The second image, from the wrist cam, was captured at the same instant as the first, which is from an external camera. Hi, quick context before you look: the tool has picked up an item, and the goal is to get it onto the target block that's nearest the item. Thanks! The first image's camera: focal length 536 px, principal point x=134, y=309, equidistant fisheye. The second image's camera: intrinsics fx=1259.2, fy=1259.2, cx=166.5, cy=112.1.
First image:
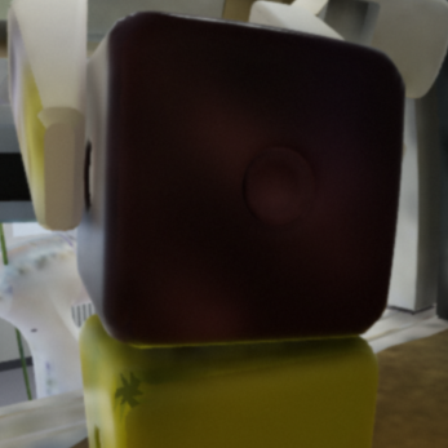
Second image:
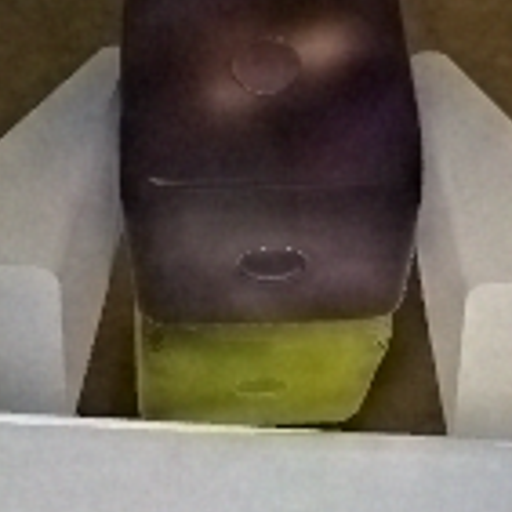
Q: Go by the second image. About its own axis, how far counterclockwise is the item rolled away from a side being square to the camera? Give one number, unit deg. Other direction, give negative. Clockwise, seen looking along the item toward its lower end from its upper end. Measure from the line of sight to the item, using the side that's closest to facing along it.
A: 5
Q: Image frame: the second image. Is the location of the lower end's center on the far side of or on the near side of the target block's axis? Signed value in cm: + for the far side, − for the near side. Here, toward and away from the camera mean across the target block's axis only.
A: 0.01
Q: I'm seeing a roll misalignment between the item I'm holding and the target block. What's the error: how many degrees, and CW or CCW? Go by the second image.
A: 2° CW
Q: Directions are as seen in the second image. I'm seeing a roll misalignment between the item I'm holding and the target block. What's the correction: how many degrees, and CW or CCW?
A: 2° CCW
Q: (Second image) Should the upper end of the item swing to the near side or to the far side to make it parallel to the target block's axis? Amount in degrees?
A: 2° to the near side
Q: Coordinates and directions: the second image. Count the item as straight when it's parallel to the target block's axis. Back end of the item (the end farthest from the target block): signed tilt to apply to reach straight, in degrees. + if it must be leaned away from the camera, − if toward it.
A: -2°
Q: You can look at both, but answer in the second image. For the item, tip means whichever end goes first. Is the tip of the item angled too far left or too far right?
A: Too far right
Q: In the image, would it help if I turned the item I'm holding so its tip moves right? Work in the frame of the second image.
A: No
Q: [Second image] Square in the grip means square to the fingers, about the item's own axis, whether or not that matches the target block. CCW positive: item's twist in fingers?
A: +5°
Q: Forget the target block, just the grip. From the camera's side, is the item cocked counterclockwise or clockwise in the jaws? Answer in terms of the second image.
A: counterclockwise
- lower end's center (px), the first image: x=213, y=307
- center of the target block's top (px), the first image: x=215, y=322
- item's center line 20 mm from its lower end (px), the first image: x=221, y=163
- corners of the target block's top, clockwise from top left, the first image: x=82, y=308, x=267, y=290, x=383, y=340, x=125, y=377
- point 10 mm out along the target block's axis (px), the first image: x=214, y=252
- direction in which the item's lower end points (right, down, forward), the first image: [-0.03, 0.96, 0.27]
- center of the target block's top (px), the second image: x=258, y=227
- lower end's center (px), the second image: x=261, y=219
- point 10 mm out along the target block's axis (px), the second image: x=264, y=193
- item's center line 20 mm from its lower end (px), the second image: x=263, y=138
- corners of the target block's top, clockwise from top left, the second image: x=138, y=132, x=358, y=126, x=390, y=332, x=146, y=340
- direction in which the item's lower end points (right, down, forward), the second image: [0.05, 0.59, 0.80]
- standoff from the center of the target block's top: 0.23 cm
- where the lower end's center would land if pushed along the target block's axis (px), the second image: x=260, y=227
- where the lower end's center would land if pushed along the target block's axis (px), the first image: x=213, y=322
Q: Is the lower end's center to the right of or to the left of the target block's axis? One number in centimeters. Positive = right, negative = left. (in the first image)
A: -0.03
